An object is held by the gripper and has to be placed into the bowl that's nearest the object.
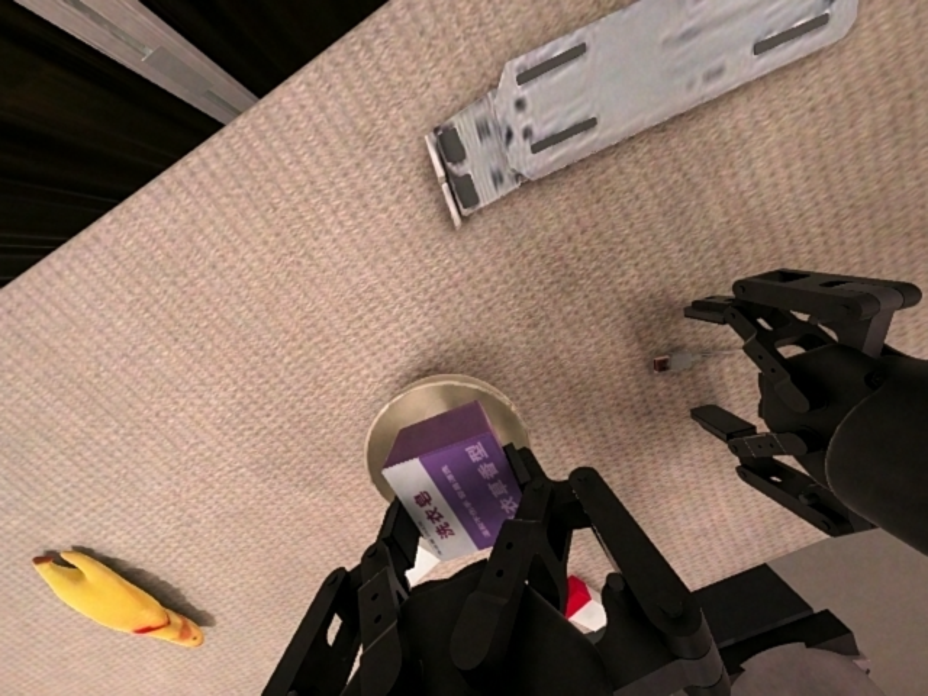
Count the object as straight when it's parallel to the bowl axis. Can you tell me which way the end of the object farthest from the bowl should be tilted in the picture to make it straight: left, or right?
Right
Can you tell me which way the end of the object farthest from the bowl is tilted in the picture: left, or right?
Left
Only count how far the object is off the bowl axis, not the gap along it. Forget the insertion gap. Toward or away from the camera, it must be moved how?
Away from the camera
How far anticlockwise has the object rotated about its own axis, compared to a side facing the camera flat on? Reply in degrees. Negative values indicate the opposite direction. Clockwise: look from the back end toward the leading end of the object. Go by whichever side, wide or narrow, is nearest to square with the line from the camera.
+29
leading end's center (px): (460, 454)
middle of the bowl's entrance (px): (449, 460)
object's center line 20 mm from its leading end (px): (459, 474)
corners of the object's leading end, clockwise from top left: (398, 429), (476, 394), (519, 478), (446, 506)
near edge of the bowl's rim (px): (450, 384)
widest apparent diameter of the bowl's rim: 164 px
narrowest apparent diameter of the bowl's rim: 139 px
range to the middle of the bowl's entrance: 21.6 cm
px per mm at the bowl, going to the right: 1.4
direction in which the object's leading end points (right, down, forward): [0.02, -0.27, 0.96]
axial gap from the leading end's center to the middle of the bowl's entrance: 2 mm
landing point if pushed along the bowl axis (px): (460, 452)
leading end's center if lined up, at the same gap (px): (449, 462)
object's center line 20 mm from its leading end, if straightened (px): (460, 474)
